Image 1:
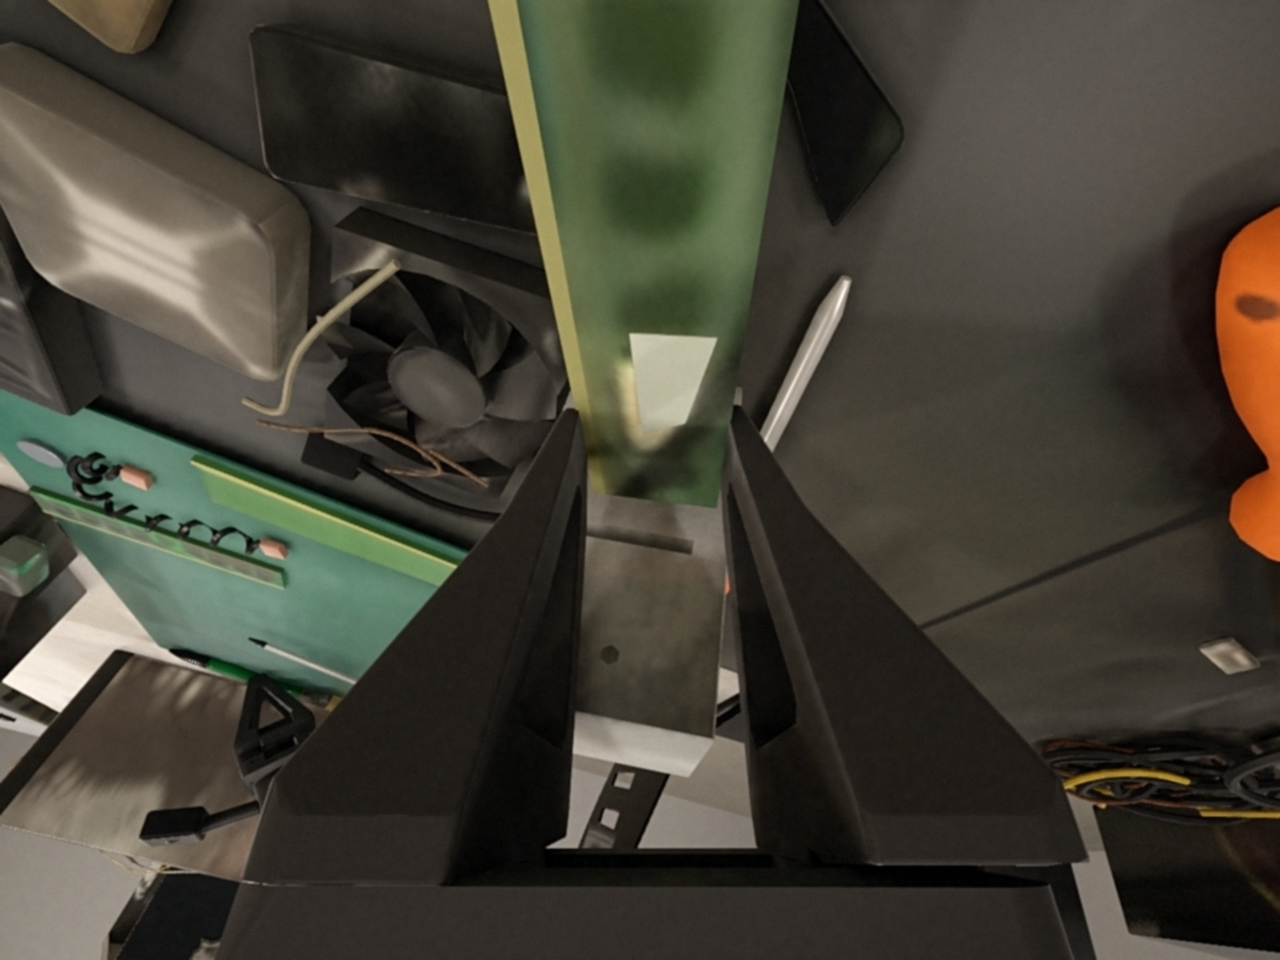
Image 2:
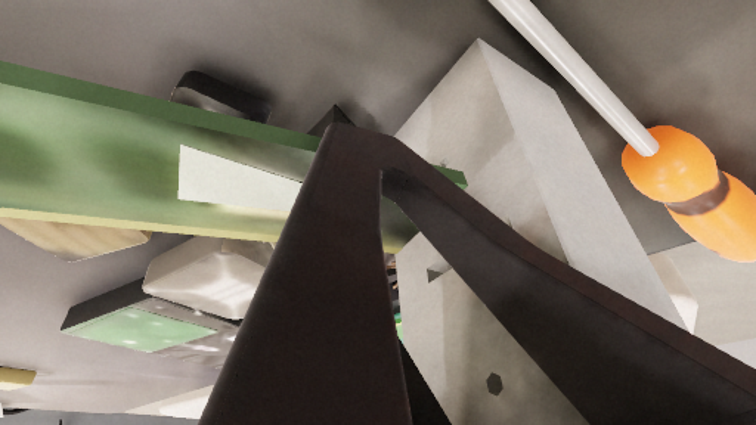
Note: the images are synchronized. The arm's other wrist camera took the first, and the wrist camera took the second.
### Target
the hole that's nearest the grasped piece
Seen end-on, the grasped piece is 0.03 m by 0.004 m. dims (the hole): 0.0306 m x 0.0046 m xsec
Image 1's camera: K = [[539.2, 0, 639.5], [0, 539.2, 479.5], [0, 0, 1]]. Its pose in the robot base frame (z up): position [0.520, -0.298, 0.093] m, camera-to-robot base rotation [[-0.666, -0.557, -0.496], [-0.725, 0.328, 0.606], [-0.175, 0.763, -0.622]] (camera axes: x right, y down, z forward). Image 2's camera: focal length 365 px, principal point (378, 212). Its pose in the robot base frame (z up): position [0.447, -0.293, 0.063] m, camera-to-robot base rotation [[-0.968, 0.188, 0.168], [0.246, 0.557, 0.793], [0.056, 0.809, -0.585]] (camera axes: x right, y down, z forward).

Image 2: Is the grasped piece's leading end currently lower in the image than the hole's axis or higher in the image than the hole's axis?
higher
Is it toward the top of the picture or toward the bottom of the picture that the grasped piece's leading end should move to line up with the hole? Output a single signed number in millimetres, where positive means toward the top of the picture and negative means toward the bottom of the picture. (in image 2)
-5
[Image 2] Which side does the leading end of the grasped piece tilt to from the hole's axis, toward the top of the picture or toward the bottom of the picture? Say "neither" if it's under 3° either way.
up
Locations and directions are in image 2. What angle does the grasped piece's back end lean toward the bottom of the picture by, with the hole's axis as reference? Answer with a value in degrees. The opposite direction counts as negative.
8
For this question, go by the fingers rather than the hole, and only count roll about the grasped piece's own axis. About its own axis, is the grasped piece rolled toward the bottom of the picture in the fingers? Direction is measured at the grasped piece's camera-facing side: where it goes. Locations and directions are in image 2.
yes
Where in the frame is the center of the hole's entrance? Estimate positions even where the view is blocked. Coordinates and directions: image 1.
(634, 537)
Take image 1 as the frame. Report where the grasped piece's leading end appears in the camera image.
(655, 494)
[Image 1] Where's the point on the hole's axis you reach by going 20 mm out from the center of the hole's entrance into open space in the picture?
(640, 490)
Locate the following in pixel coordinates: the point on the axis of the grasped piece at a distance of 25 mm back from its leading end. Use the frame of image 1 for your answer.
(653, 430)
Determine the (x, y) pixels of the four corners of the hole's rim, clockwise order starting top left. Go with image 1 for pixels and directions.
(579, 519), (694, 540), (692, 555), (575, 534)
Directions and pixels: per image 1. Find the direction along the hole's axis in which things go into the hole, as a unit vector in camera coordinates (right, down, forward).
[-0.07, 0.62, 0.78]
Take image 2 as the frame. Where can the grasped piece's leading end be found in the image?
(426, 217)
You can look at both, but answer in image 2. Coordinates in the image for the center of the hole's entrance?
(464, 251)
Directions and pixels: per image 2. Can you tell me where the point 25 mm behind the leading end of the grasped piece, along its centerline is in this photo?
(328, 202)
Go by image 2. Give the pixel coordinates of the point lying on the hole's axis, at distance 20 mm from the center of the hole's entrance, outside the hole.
(401, 232)
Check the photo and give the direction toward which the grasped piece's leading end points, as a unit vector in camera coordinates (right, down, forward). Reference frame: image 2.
[0.88, 0.13, 0.46]
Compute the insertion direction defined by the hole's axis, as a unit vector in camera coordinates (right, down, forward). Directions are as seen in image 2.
[0.84, 0.27, 0.46]
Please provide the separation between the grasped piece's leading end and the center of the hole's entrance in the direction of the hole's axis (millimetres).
15
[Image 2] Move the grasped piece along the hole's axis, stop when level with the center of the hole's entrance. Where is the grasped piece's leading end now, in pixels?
(470, 232)
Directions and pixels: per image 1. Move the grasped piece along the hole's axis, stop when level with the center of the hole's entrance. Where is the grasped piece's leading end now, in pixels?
(650, 527)
